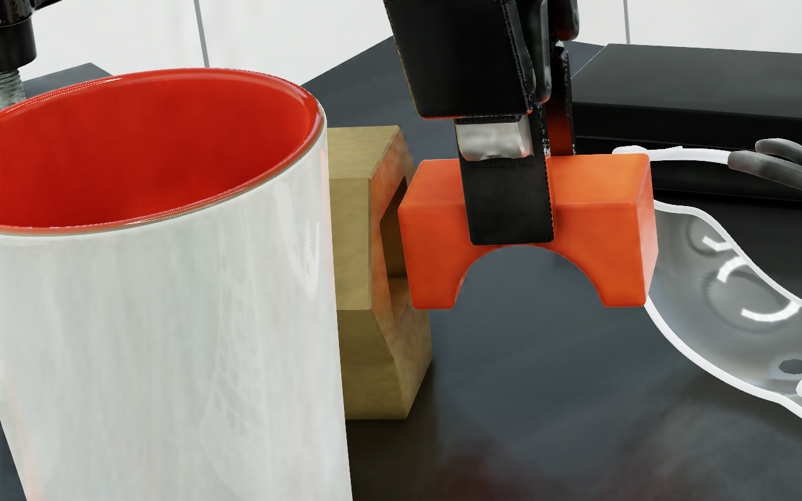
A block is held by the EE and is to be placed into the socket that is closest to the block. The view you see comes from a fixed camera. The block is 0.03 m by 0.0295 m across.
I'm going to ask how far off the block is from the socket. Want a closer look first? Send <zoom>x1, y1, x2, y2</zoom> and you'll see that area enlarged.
<zoom>260, 0, 660, 400</zoom>
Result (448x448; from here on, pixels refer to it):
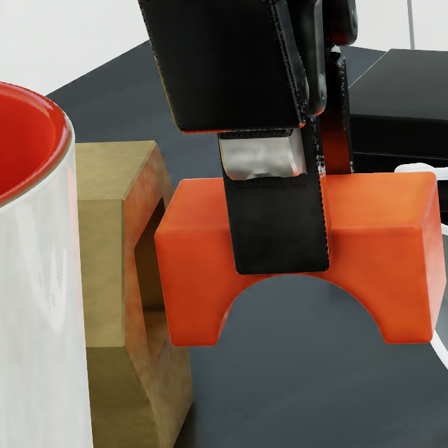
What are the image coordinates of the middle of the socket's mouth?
(157, 280)
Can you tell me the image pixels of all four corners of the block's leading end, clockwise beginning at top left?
(179, 177), (195, 289), (169, 348), (152, 233)
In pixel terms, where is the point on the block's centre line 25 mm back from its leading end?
(279, 259)
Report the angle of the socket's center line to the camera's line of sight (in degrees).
75
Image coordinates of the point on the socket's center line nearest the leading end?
(178, 280)
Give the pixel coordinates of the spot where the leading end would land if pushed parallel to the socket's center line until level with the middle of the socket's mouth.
(153, 262)
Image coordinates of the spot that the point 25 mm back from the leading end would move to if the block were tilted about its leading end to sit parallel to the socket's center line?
(279, 259)
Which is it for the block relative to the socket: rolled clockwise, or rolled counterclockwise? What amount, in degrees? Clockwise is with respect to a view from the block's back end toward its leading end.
1 deg counterclockwise
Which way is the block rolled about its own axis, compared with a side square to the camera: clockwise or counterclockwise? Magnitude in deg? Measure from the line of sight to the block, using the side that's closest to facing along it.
27 deg counterclockwise
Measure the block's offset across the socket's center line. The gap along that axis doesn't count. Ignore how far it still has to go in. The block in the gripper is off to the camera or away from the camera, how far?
To the camera, 3 mm.
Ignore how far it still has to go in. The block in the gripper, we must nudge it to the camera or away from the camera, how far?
Away from the camera, 3 mm.
